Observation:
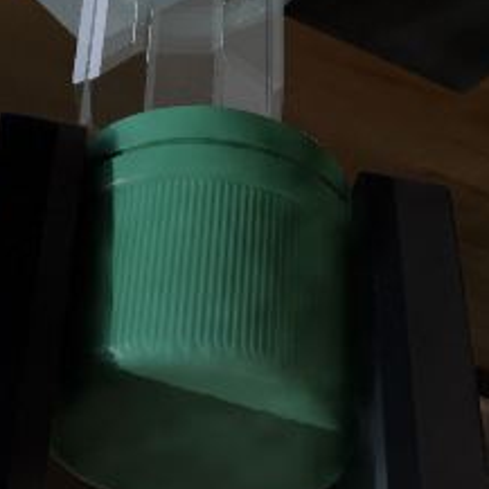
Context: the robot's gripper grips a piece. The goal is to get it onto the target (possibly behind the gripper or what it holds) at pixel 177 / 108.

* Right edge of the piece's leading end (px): [349, 204]

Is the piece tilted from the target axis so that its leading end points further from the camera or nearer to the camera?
Further
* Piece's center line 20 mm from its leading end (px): [195, 412]
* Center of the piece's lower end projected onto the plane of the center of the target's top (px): [211, 112]

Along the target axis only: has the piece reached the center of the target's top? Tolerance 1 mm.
No

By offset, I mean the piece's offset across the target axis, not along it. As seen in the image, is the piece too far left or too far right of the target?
Too far right

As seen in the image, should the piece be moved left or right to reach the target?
Left
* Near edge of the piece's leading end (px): [213, 104]
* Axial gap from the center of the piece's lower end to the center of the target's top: 8.6 mm
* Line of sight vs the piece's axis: 55 degrees
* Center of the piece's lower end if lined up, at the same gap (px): [172, 189]
